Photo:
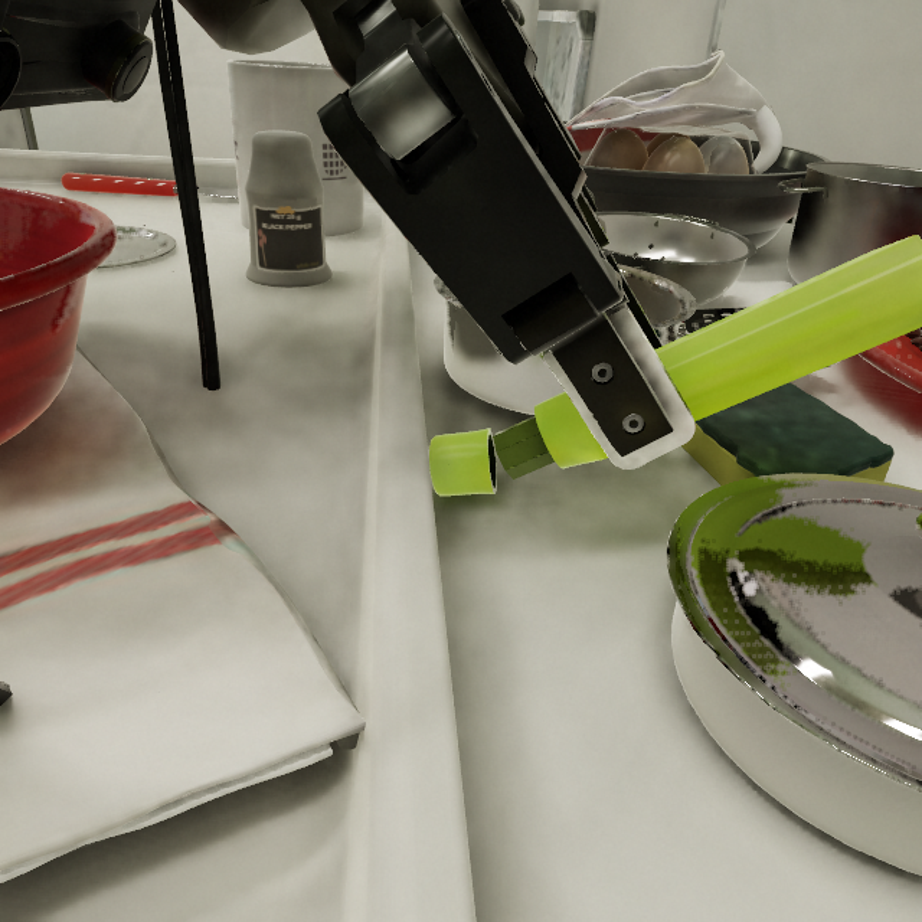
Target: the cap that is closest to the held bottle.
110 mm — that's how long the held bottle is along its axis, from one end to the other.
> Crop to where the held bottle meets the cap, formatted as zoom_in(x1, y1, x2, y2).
zoom_in(470, 400, 630, 560)
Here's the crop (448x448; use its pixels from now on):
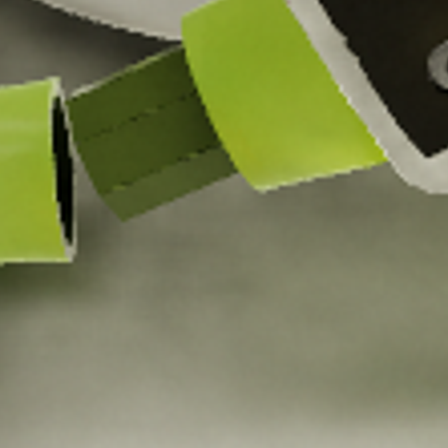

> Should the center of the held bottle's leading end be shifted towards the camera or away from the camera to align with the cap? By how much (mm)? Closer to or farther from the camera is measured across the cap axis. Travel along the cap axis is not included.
Can't tell exactly from this view: probably between 2 mm away and 18 mm away. A closer look or another angle would help.

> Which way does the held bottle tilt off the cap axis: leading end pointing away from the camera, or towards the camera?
Away

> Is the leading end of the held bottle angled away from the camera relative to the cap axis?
Yes

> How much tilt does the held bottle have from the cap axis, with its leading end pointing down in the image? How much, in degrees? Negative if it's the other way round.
17.9

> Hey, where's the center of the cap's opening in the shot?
x=63, y=170

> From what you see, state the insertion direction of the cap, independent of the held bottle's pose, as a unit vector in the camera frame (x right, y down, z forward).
[-0.98, 0.09, 0.16]

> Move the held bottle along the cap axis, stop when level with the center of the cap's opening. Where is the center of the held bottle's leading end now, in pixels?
x=57, y=159

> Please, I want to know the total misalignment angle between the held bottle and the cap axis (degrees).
20.5°
